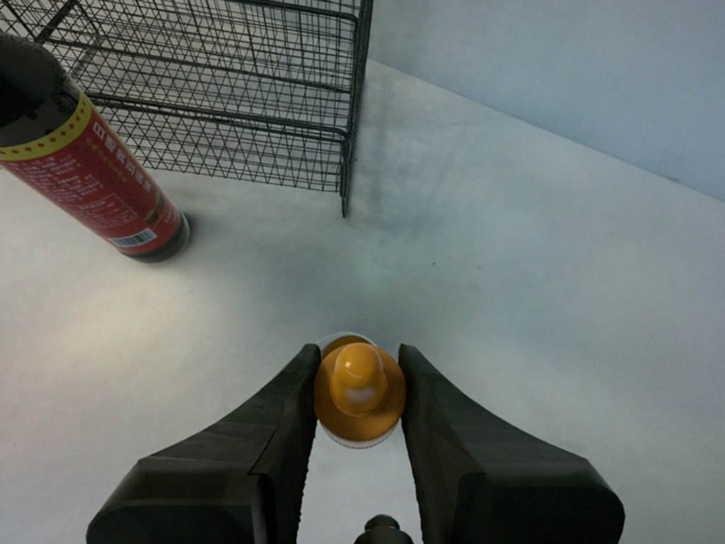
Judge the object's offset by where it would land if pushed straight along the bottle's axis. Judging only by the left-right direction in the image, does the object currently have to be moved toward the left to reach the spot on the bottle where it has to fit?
Yes
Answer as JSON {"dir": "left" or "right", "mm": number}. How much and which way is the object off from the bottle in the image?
{"dir": "right", "mm": 2.6}
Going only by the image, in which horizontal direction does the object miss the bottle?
Rightward
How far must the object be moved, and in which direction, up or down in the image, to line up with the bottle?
13.7 mm up
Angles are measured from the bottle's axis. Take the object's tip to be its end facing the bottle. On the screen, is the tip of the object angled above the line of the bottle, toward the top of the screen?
No
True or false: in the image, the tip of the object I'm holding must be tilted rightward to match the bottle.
False
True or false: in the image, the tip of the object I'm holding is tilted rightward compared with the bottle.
True
